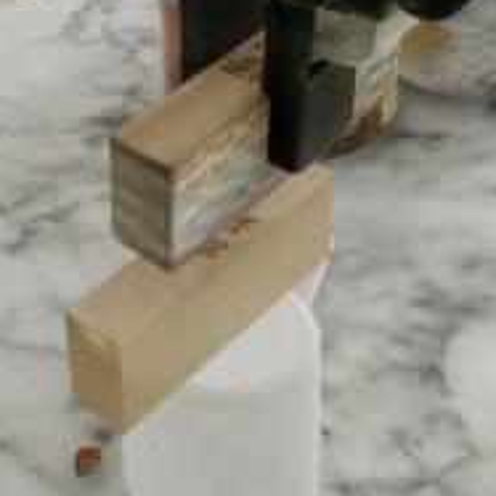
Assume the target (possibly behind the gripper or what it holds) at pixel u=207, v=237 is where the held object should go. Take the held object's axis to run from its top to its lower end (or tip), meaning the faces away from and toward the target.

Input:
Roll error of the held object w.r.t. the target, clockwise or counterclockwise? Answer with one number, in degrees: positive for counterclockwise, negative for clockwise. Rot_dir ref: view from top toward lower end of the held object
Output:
1

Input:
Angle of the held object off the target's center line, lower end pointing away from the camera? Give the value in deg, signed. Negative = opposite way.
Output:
4

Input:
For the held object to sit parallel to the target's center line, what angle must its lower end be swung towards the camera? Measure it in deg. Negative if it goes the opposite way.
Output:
4

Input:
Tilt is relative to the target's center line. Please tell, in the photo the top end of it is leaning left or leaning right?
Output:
right

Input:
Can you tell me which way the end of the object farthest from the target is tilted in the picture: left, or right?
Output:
Right

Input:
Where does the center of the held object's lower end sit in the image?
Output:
(260, 161)

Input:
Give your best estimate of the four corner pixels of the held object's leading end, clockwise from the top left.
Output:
(109, 238), (331, 69), (393, 94), (171, 277)

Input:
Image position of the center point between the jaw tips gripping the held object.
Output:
(267, 129)

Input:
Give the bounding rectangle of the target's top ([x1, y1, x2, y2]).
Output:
[59, 147, 339, 348]

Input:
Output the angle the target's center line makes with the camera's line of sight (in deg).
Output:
51

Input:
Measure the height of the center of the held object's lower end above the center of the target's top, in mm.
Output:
22

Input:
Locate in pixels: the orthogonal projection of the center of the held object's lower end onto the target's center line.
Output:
(205, 154)

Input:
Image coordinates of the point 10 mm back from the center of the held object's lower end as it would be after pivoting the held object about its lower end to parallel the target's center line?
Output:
(260, 120)

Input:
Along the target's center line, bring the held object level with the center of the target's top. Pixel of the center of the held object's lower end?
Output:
(260, 246)
